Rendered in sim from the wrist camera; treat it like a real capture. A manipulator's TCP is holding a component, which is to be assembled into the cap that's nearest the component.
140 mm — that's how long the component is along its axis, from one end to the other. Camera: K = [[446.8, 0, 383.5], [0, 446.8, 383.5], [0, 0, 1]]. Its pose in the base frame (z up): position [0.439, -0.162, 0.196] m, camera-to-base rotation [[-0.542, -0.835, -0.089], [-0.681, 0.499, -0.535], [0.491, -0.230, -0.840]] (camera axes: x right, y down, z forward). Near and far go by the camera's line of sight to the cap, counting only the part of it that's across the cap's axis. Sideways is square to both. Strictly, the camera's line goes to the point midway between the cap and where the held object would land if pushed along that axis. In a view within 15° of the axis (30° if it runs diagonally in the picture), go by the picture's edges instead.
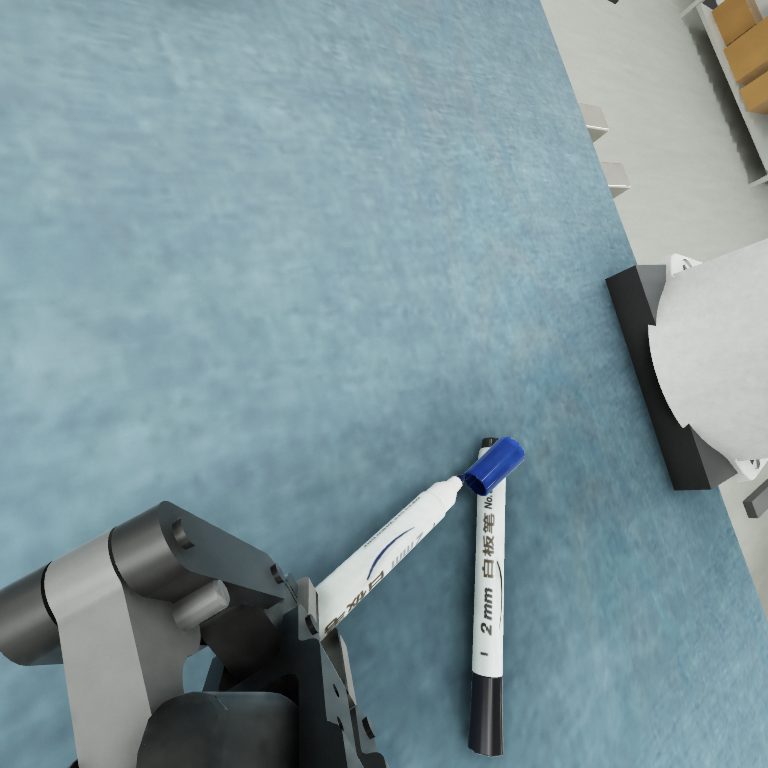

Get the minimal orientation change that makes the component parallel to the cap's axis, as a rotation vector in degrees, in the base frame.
[-14, 1, 6]
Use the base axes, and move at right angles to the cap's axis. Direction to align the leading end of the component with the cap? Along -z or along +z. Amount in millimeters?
1.1 mm +z
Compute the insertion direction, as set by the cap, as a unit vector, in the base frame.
[0.00, -0.99, 0.11]
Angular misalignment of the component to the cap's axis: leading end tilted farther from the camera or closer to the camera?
farther
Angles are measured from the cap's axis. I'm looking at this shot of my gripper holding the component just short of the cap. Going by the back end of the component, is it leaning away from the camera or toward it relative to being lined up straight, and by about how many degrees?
Toward the camera, 16°
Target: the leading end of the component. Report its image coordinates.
[463, 475]
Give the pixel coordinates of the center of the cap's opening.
[475, 484]
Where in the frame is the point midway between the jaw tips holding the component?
[299, 634]
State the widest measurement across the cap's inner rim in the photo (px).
27
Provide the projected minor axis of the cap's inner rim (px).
12
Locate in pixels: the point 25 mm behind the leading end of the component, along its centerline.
[433, 503]
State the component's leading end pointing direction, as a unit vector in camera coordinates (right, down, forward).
[0.65, -0.38, 0.66]
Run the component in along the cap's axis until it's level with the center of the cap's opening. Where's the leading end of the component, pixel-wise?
[466, 472]
